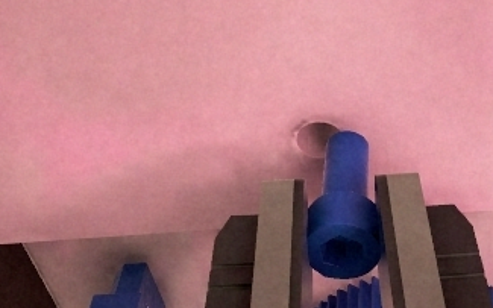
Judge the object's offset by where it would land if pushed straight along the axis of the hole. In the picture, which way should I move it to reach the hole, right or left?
left
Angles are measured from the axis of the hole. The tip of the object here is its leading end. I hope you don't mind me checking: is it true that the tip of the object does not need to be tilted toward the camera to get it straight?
No
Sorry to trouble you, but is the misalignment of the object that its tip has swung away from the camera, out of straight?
Yes
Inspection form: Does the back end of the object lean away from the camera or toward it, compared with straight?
The back end leans 3° toward the camera.
